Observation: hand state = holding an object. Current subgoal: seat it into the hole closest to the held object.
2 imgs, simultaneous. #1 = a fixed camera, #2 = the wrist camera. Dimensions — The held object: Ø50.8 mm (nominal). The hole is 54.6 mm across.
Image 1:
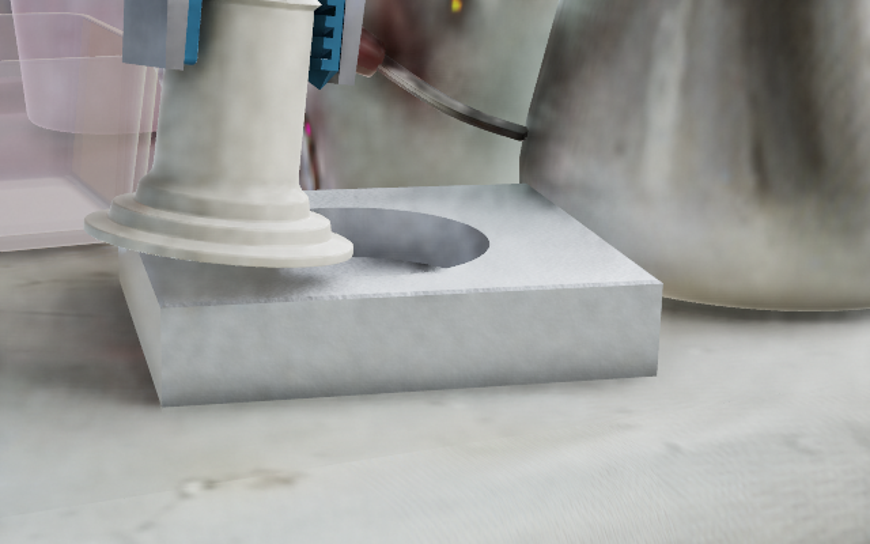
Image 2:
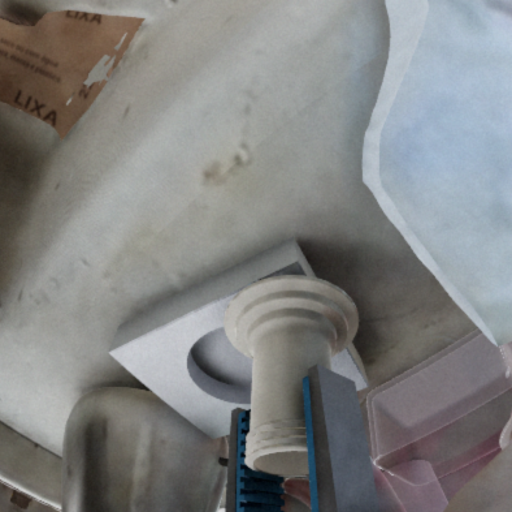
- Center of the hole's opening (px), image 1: (356, 239)
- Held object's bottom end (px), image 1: (219, 241)
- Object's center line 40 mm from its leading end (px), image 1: (240, 29)
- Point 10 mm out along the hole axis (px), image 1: (356, 191)
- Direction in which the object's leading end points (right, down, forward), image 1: [-0.12, 0.98, 0.16]
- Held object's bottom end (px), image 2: (291, 325)
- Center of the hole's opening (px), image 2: (247, 369)
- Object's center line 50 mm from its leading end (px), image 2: (293, 452)
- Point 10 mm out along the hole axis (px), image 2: (247, 386)
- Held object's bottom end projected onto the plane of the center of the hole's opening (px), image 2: (290, 315)
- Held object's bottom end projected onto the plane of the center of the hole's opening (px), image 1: (219, 270)
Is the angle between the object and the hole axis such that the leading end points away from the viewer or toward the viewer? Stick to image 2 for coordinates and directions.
Toward
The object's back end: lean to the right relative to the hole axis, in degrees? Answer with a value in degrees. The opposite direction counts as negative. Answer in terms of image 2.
-4
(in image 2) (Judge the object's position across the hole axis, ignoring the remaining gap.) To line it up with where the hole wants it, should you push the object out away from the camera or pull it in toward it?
Push out
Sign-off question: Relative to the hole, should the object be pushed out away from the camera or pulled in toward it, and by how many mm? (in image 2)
Out away from the camera, 31 mm
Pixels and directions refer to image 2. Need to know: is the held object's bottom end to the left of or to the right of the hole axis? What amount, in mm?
Right, 19 mm
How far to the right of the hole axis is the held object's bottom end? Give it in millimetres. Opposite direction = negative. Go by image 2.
19
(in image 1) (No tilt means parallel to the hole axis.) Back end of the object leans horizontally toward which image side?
Right
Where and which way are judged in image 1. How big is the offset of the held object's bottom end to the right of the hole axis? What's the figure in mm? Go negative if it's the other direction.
-27
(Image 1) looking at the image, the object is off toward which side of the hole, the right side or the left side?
the left side
